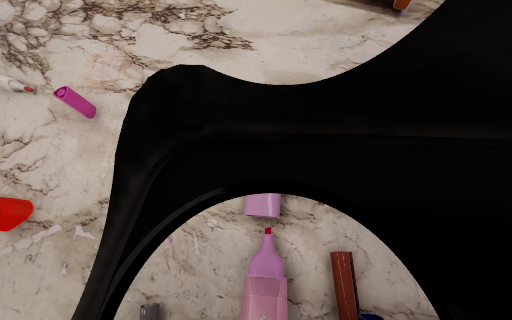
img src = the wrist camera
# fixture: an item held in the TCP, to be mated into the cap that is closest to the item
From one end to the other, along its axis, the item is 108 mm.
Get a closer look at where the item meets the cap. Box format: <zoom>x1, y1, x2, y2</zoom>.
<zoom>210, 190, 310, 290</zoom>
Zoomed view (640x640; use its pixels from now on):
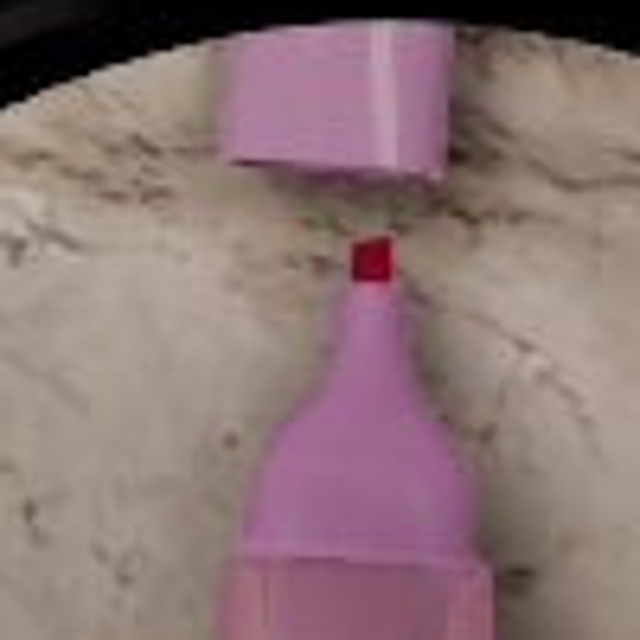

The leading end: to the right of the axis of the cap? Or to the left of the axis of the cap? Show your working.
Leading end at (373, 235), cap at (330, 169)
Gap along the axis ≈ 6.3 mm
Pushed straight in, it lands at (377, 174)
Its miss has a component of 47.3 px to the right
Scale that way ≈ 9.48 px/mm
Offset = 47.3 / 9.48 = 5.0 mm
Final answer: right

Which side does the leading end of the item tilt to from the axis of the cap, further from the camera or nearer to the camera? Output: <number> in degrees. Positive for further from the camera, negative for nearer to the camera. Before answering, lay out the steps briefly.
If it were straight, the item would be seen about 90° from end-on
It's seen about 73° from end-on
Its back end leans 90 - 73 = 17° nearer to the camera, so its leading end points further from the camera
Final answer: +17
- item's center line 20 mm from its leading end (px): (363, 439)
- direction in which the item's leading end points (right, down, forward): [0.08, -0.83, 0.55]
